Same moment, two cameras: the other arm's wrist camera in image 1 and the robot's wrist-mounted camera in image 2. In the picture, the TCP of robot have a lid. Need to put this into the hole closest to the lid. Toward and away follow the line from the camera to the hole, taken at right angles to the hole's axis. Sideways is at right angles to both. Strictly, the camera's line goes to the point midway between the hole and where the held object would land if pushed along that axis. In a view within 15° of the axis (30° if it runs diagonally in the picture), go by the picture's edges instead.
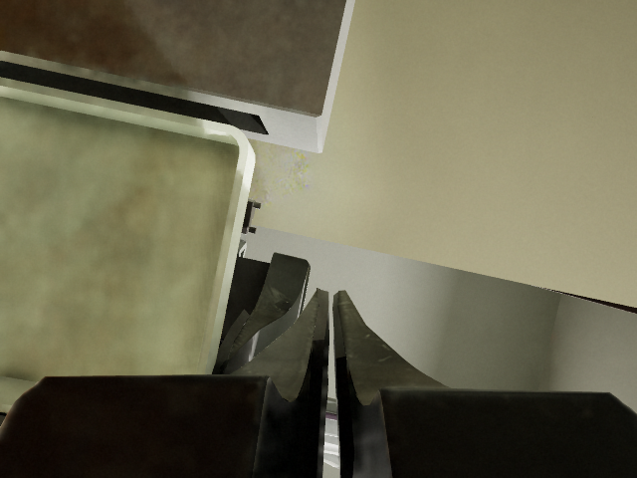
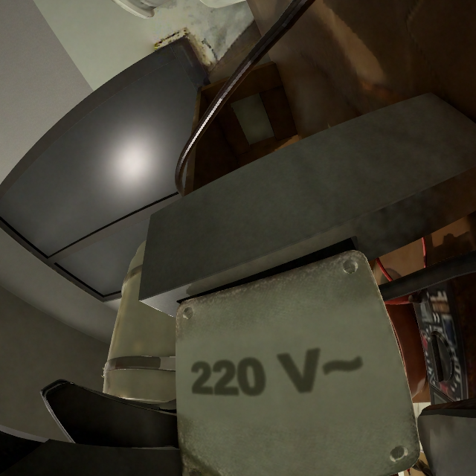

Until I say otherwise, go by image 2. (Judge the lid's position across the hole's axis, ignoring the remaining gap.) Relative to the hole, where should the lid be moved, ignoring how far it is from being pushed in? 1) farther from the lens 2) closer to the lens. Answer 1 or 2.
1
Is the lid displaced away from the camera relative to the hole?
No
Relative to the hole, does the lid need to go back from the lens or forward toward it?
Back from the lens, 2 mm.
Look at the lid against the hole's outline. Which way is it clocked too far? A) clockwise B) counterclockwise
A
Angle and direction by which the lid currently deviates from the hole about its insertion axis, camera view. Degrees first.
3° clockwise
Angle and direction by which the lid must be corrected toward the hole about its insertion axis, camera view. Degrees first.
3° counterclockwise
